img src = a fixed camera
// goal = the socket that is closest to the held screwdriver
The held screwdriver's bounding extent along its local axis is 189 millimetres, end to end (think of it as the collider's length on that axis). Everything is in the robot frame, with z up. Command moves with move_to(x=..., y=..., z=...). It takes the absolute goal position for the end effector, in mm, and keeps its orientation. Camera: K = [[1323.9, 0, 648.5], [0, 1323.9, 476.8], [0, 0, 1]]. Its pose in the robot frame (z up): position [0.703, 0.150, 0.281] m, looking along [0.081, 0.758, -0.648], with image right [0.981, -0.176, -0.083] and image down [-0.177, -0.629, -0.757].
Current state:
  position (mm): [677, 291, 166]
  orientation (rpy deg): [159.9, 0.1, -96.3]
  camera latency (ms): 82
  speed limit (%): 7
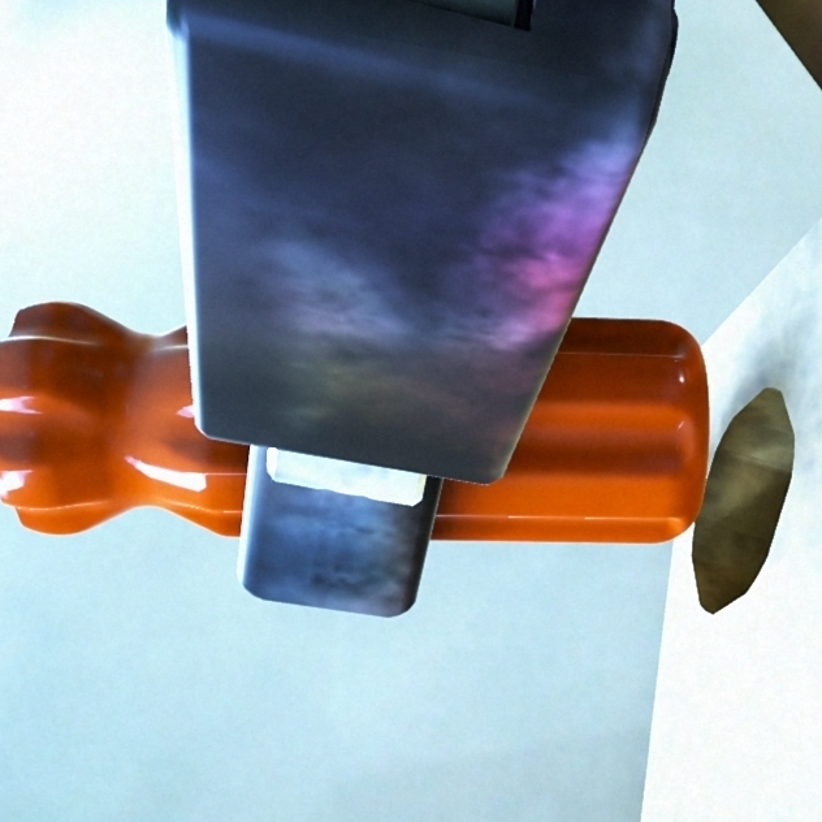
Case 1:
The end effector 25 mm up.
move_to(x=677, y=291, z=191)
